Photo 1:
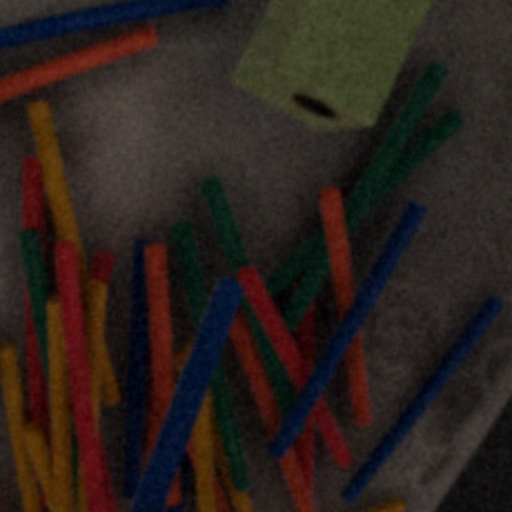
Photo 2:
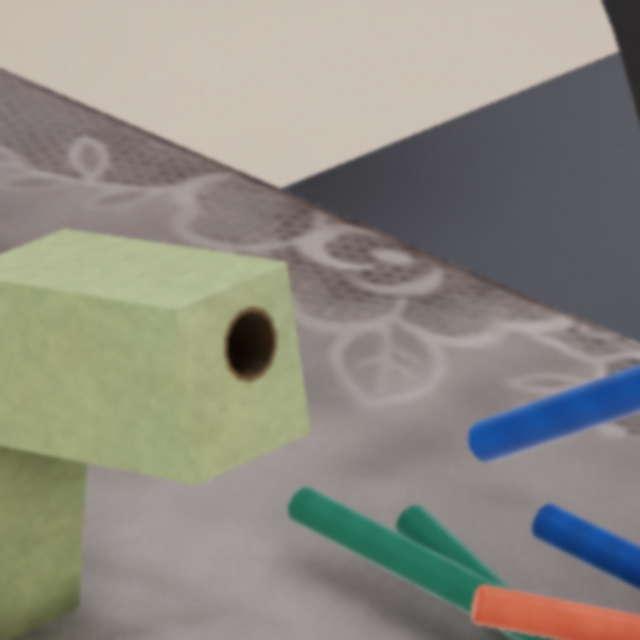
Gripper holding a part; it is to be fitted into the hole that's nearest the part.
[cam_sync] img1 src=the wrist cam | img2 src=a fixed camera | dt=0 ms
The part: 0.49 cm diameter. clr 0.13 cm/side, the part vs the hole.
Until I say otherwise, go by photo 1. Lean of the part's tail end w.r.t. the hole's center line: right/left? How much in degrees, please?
right, 4°
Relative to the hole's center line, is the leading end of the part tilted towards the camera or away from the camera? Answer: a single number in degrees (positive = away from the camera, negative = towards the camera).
22
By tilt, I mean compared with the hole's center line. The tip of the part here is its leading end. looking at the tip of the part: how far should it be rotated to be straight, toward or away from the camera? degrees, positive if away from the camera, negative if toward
-22°
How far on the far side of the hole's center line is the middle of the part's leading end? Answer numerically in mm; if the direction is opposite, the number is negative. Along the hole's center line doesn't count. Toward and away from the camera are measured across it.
9.5
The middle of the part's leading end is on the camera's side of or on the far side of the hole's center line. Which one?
far side
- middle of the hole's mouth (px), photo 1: [313, 106]
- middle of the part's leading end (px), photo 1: [231, 283]
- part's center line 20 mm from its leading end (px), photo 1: [191, 390]
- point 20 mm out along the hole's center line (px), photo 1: [261, 216]
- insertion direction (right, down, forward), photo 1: [0.42, -0.90, -0.06]
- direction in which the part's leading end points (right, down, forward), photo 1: [0.32, -0.89, 0.31]
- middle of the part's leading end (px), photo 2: [483, 442]
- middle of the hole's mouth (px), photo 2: [250, 344]
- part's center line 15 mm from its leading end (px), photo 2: [565, 414]
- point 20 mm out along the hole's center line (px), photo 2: [376, 365]
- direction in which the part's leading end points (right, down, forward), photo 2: [-0.57, 0.22, 0.79]
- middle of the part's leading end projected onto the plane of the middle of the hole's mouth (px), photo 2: [282, 406]
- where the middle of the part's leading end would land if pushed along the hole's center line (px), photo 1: [309, 119]
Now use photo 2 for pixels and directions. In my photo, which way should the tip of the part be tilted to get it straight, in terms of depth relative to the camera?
Toward the camera
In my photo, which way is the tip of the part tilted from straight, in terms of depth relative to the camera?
Away from the camera
